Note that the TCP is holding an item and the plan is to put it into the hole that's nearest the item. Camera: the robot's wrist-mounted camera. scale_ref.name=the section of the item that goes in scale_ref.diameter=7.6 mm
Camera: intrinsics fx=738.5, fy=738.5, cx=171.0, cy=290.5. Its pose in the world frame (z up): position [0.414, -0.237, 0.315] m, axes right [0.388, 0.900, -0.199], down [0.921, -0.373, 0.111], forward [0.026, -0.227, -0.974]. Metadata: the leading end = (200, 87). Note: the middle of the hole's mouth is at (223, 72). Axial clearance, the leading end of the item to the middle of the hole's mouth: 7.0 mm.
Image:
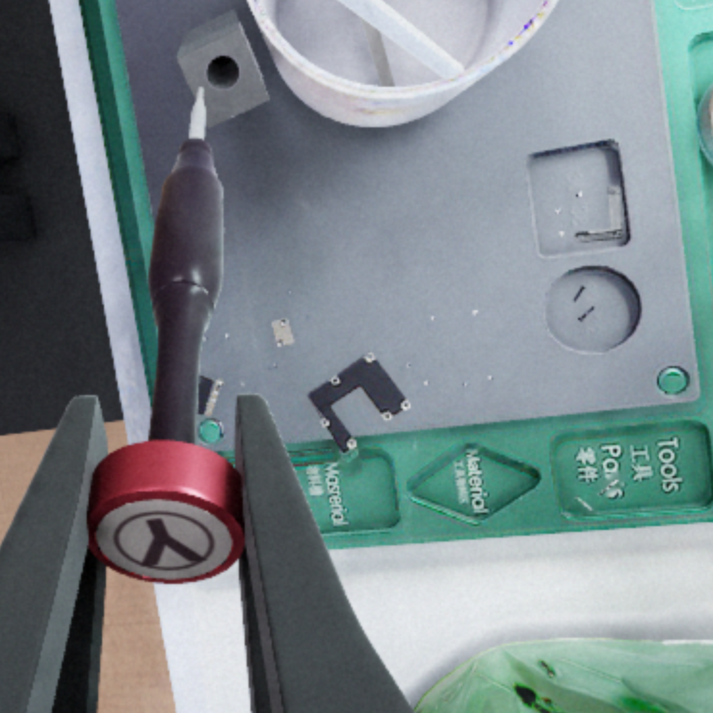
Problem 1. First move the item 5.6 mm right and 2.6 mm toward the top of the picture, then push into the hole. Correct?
Not yet. Swing the item's tail end 13° toward the top of the picture, pivoting on its leading end. Then make that move, and guide it straight in.
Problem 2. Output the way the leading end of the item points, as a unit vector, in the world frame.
[-0.52, 0.11, -0.85]
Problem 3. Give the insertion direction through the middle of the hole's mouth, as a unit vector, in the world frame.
[-0.35, 0.00, -0.94]
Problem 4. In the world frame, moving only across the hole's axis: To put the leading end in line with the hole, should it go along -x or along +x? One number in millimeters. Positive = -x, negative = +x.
-0.1
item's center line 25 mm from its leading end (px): (197, 131)
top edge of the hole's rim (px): (223, 55)
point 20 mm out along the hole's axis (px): (224, 86)
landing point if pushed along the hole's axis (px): (201, 82)
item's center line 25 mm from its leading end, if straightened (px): (199, 107)
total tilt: 13°
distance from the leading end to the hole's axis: 6.2 mm
